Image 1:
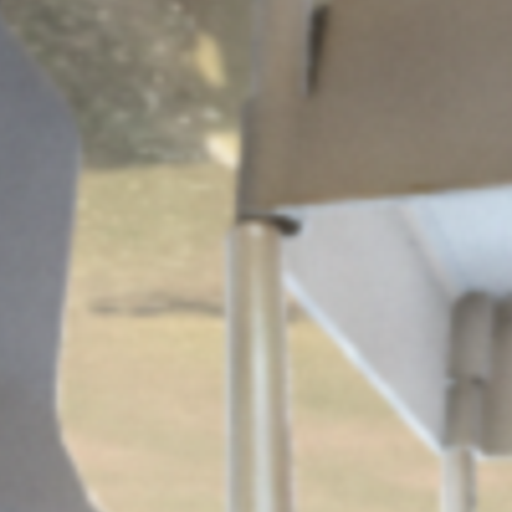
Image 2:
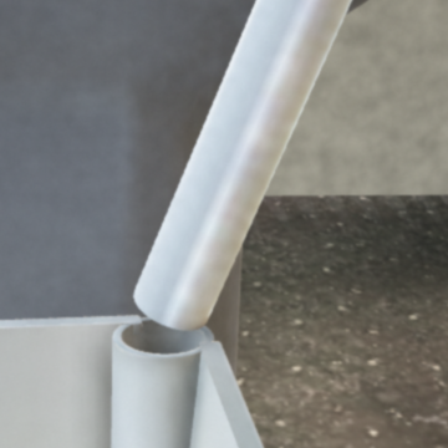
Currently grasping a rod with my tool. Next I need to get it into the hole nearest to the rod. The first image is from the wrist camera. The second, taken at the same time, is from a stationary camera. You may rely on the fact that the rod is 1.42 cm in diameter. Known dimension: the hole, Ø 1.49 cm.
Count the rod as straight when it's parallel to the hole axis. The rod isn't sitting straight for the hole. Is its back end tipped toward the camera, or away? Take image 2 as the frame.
Toward

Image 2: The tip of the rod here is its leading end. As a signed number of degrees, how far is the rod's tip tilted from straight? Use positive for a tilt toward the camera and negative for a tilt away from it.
-8°

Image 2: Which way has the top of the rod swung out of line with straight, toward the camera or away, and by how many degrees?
Toward the camera, 8°

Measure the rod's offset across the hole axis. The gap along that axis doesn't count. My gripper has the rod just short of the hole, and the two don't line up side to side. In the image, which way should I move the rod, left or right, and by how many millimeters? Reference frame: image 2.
Left, 1 mm

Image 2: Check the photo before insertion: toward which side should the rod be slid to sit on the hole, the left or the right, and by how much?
The left, 1 mm

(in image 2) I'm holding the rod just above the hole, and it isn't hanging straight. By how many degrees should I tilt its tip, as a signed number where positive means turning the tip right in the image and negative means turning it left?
19°

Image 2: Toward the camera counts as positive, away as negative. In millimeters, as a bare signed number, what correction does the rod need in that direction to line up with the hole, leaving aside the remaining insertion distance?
4

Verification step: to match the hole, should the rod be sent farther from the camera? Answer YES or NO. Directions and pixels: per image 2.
NO
